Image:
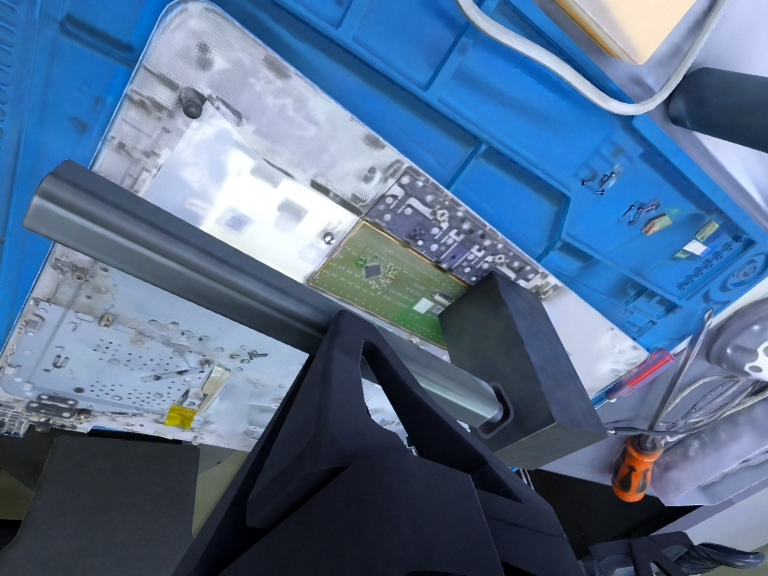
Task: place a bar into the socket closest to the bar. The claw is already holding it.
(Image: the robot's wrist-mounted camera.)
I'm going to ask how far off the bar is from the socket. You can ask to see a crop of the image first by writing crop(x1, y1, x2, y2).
crop(340, 280, 560, 500)
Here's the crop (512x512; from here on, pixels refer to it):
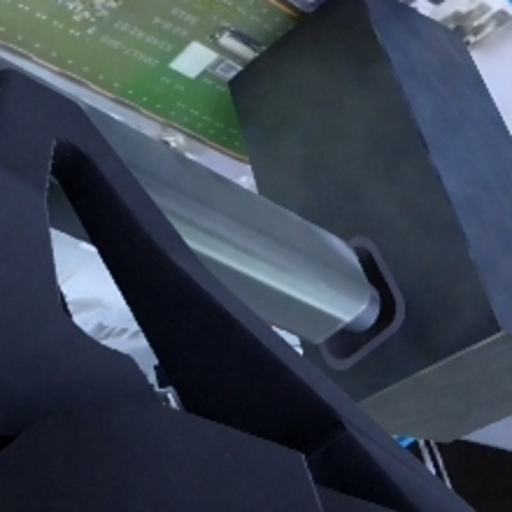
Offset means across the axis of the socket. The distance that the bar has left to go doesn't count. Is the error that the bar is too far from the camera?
No
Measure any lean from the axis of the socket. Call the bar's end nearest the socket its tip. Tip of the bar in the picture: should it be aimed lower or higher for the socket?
higher
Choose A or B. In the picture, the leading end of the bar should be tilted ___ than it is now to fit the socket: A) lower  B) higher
B
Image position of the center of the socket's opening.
(349, 302)
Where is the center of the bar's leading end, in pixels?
(360, 307)
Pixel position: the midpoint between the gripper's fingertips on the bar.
(4, 135)
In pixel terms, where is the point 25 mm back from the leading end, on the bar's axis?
(274, 265)
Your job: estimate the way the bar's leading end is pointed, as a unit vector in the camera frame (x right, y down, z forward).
[0.75, 0.45, 0.49]
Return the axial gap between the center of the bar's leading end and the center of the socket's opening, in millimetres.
3
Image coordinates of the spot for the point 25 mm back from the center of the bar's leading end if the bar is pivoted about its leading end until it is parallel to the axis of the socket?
(270, 283)
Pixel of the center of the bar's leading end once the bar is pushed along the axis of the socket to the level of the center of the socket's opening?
(369, 309)
